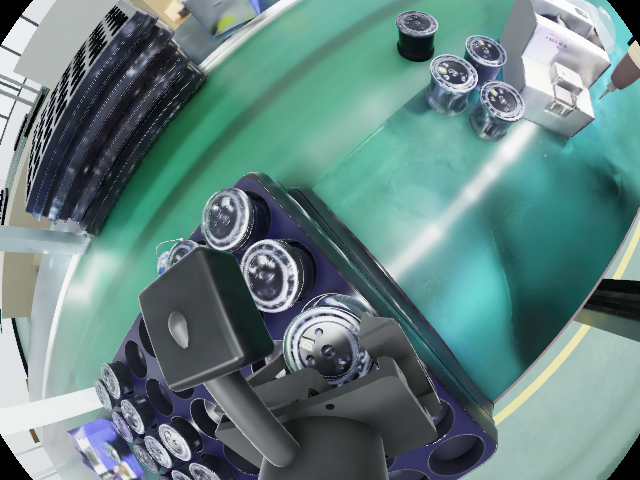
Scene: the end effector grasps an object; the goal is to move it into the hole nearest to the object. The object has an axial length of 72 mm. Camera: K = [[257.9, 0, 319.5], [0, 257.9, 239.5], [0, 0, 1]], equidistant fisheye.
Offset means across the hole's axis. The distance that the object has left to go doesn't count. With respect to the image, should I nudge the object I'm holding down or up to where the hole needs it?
down
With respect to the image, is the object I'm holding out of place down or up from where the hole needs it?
up
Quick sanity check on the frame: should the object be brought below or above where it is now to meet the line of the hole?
Below
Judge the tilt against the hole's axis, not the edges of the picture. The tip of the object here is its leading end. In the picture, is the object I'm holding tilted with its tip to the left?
Yes
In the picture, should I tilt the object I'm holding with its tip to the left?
No
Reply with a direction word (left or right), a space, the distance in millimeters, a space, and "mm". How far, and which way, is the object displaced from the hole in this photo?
right 10.5 mm
